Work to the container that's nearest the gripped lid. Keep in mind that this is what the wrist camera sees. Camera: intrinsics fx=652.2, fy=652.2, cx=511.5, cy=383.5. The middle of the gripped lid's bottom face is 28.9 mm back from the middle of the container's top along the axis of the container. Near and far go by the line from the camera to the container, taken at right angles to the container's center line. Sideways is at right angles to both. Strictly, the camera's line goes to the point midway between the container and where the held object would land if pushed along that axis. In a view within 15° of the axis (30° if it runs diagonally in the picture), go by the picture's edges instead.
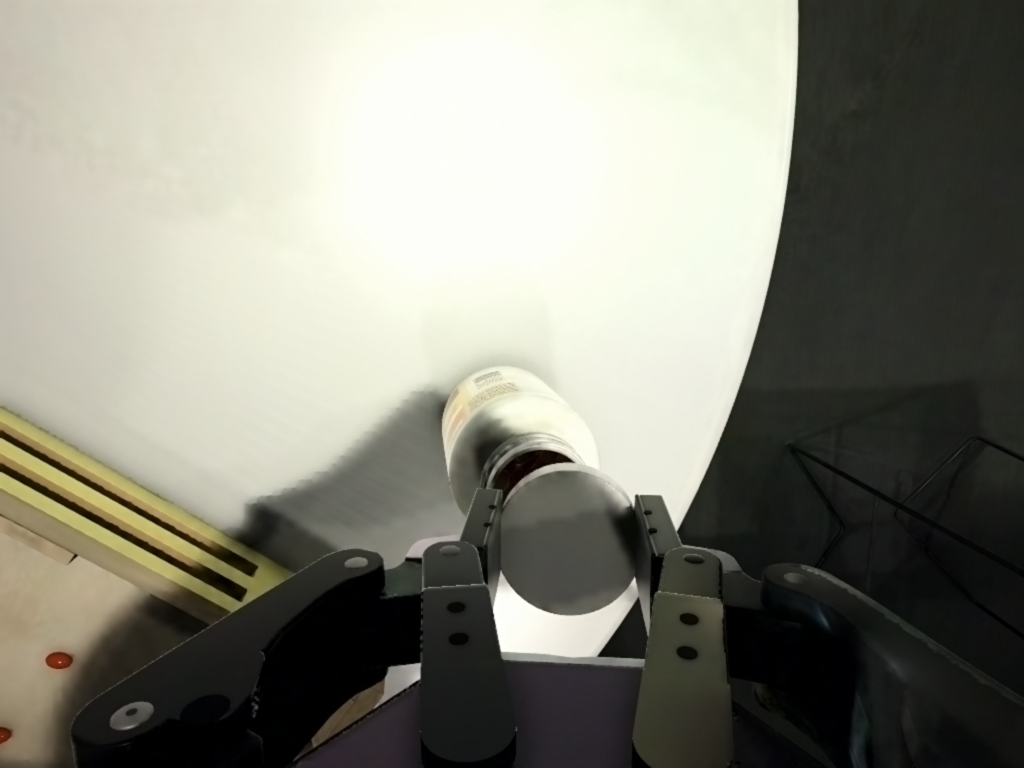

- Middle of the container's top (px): (540, 495)
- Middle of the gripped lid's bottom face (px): (567, 532)
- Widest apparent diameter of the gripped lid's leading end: 142 px
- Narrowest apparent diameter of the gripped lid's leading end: 138 px
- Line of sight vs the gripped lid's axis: 15°
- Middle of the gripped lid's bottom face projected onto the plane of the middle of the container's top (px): (547, 495)
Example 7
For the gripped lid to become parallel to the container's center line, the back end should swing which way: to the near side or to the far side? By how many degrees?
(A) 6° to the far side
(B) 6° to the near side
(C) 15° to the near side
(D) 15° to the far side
D
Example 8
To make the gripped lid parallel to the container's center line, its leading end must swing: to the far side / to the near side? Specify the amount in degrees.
Near side, 15°
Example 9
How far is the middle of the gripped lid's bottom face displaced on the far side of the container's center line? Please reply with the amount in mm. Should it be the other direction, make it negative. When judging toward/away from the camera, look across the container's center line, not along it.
1.1
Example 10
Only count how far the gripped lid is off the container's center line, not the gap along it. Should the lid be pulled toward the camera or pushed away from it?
pulled
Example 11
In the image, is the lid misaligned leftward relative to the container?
No
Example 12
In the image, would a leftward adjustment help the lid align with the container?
Yes
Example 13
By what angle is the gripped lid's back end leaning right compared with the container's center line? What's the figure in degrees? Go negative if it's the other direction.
-7
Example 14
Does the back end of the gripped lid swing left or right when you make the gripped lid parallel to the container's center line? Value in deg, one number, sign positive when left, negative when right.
-7
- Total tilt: 16°
